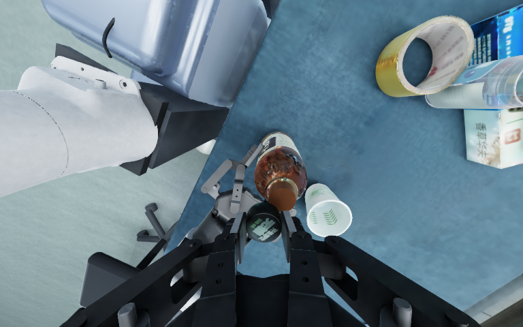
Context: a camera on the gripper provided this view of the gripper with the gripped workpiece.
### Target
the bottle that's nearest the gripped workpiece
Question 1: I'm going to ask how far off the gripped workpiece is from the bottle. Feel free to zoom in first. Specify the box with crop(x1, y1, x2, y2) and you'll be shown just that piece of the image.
crop(220, 170, 320, 270)
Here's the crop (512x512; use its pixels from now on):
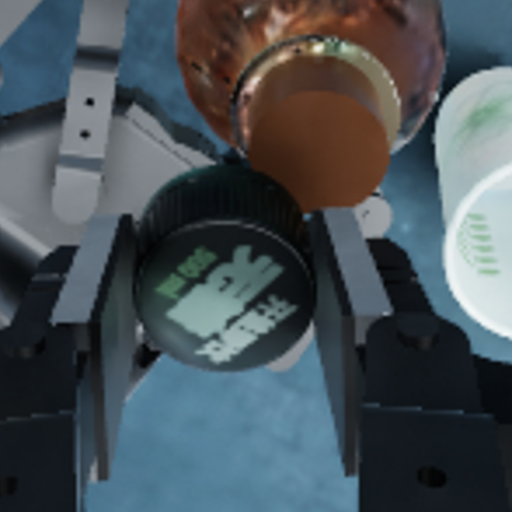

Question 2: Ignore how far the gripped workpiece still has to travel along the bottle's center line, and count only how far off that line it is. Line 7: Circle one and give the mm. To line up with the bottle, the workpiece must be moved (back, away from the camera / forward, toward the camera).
Forward, toward the camera, 15.2 mm

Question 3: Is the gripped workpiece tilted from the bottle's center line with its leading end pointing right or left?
Left

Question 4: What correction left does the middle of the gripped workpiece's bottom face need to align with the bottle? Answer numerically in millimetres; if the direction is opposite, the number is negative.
-16.0

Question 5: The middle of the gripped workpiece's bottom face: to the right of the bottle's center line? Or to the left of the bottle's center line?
Left
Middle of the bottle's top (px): (318, 154)
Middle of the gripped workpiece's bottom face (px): (222, 240)
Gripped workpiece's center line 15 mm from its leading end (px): (222, 294)
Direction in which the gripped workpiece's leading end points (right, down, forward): [0.01, -0.29, 0.96]
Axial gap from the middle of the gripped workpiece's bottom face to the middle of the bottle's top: 5.9 mm
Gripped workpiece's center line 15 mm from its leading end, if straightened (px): (214, 296)
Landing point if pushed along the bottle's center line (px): (225, 220)
